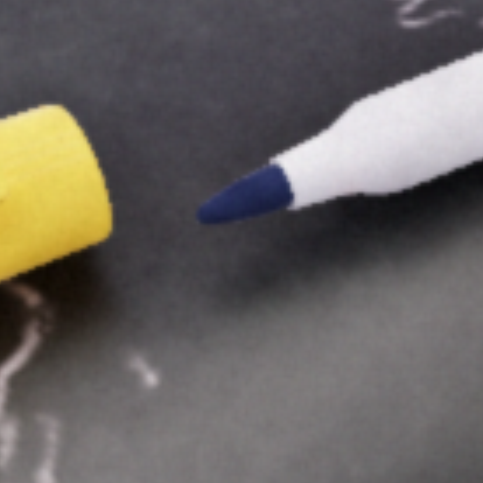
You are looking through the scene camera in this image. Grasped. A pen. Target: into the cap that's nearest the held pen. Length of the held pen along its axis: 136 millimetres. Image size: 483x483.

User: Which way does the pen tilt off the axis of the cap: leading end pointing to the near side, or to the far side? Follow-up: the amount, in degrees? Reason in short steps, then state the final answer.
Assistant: Leading end at (197, 218)
20 mm back along its center line: (410, 133)
If it were straight, that would be at (412, 135)
The difference has a component of 1.6 px to the far side
At about 5.89 px/mm, that's 1.6 / 5.89 = 0.3 mm
Its rear end leans asin(0.3 / 20) = 1° that way, so its leading end points to the near side
Answer: 1° to the near side
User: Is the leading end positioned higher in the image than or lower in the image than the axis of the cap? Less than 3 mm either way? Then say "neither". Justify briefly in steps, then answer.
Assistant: Leading end at (197, 218), cap at (78, 172)
Gap along the axis ≈ 5.7 mm
Pushed straight in, it lands at (128, 244)
Its miss has a component of 85.4 px toward the bottom of the picture
Scale that way ≈ 13.52 px/mm
Offset = 85.4 / 13.52 = 6.3 mm
Answer: Lower
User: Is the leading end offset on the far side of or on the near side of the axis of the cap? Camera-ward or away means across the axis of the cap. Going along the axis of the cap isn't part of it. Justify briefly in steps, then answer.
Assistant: Leading end at (197, 218), cap at (78, 172)
Gap along the axis ≈ 5.7 mm
Pushed straight in, it lands at (128, 244)
Its miss has a component of 18.5 px to the near side
Scale that way ≈ 3.86 px/mm
Offset = 18.5 / 3.86 = 4.8 mm
Answer: Near side
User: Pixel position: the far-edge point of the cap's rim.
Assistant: (63, 179)
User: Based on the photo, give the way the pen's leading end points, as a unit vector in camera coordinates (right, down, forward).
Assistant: [-0.80, 0.39, -0.46]
